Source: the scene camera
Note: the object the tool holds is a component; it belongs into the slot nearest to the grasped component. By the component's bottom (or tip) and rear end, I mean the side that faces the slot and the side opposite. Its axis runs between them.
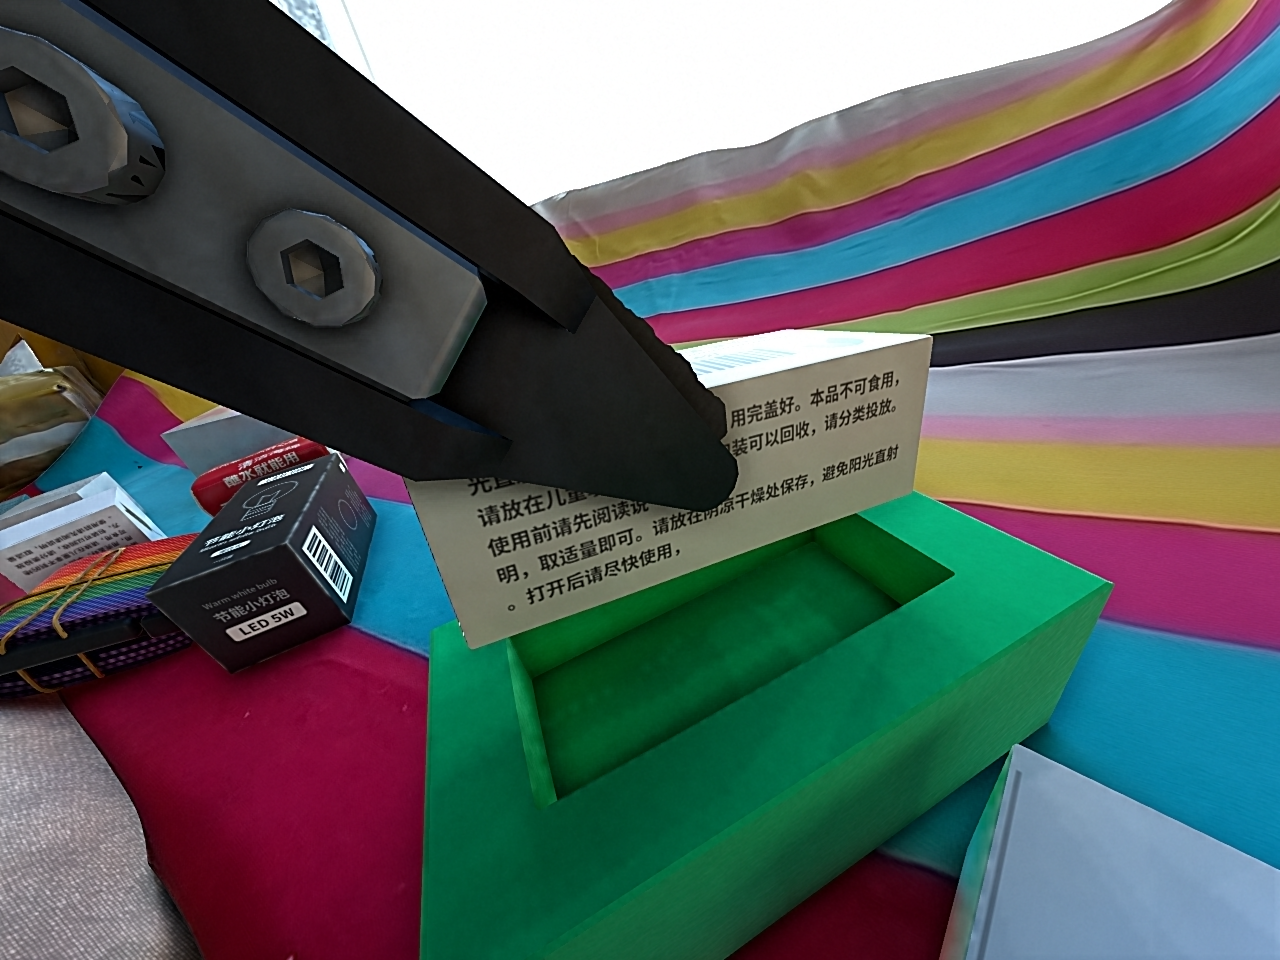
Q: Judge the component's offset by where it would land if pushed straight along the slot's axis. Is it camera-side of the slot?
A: No.
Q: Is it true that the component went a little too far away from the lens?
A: Yes
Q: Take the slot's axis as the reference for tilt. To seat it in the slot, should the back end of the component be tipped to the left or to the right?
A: left
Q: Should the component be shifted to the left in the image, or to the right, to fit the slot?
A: It should be shifted to the right.
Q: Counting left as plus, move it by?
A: -3.6 mm
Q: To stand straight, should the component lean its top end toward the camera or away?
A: toward
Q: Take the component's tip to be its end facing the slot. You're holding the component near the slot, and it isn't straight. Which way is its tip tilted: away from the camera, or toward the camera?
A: toward
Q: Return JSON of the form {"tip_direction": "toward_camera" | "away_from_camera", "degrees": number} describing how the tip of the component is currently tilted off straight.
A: {"tip_direction": "toward_camera", "degrees": 7}
